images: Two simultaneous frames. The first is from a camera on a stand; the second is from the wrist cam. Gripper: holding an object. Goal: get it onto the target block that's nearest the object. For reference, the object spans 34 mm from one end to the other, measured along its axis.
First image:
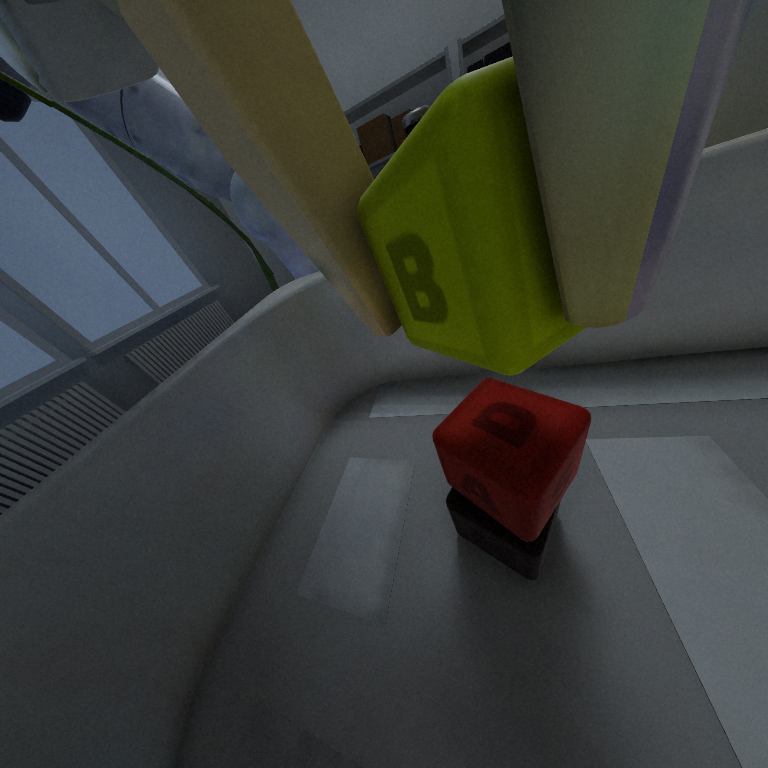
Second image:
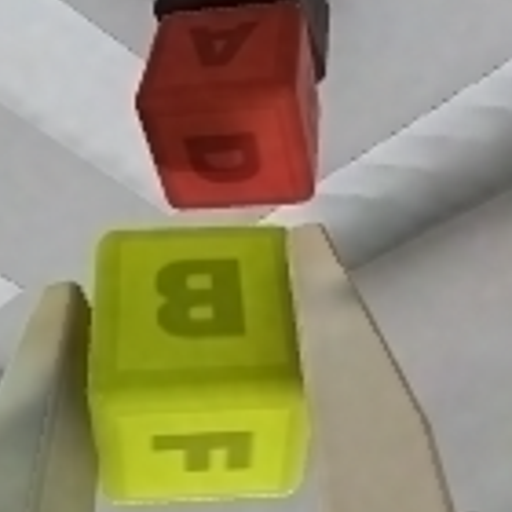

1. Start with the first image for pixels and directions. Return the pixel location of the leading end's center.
(507,324)
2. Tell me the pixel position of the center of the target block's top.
(504,420)
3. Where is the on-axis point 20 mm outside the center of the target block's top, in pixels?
(501,369)
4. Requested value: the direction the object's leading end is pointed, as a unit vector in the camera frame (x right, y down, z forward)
[0.40, 0.80, 0.44]
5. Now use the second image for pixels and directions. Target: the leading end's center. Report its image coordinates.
(195,281)
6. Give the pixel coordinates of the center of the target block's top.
(225,158)
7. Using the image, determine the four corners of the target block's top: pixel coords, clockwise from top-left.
(133,106), (289,93), (311,207), (171,214)
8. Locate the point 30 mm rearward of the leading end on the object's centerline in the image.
(202,430)
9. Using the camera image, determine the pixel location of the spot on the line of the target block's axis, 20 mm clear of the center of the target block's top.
(213,228)
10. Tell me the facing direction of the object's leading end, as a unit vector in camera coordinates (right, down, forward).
[-0.07, -0.66, 0.75]
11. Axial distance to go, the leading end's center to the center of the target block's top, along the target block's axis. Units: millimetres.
33.3 mm
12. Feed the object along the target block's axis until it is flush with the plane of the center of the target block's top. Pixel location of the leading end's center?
(217,159)
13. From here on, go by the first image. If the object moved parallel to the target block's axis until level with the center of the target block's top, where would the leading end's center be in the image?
(510,422)
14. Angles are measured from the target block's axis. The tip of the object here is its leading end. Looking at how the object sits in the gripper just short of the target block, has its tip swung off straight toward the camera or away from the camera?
Its tip has swung 7.2° toward the camera.
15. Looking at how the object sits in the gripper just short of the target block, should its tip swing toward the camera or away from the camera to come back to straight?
Its tip should swing 7.2° away from the camera.
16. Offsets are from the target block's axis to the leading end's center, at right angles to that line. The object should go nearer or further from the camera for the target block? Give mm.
Further, 0.8 mm.
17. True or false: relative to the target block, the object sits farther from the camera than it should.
False
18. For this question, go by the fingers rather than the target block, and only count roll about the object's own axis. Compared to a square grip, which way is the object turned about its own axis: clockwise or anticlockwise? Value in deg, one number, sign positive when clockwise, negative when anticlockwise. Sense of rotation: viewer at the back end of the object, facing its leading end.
16.7
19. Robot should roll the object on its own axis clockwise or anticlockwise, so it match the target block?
anticlockwise
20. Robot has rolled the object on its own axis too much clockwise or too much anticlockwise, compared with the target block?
clockwise
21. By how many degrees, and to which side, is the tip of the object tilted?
7.7° to the right
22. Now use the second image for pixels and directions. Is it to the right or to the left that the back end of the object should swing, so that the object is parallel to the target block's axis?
Left
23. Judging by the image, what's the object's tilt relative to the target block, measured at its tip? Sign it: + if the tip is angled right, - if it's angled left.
-10.5°
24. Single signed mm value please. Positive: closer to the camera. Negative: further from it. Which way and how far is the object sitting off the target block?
-0.7
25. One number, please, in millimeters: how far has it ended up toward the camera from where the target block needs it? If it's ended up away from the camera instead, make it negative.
-0.7 mm
